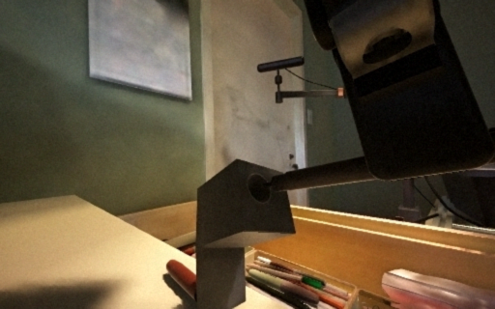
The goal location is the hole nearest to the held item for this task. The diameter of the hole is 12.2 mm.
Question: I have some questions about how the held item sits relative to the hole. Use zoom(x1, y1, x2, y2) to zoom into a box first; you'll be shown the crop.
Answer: zoom(240, 130, 350, 240)
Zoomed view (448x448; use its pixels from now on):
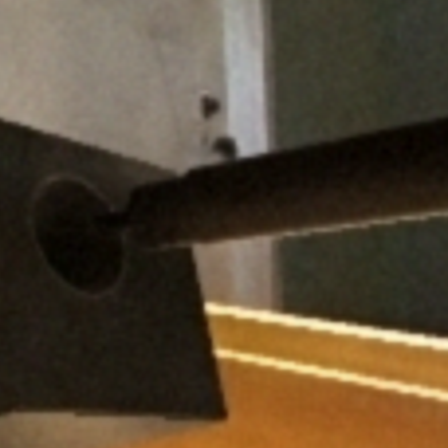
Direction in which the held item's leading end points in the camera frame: [-0.75, 0.23, 0.62]
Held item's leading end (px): (92,225)
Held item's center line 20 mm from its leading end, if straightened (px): (251,139)
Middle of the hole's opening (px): (80,234)
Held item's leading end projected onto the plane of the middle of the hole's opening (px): (81,231)
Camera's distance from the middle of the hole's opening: 8.3 cm
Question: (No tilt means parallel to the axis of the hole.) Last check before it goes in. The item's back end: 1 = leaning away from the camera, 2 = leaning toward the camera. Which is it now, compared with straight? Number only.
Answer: 1
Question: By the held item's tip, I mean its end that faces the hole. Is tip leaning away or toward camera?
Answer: toward
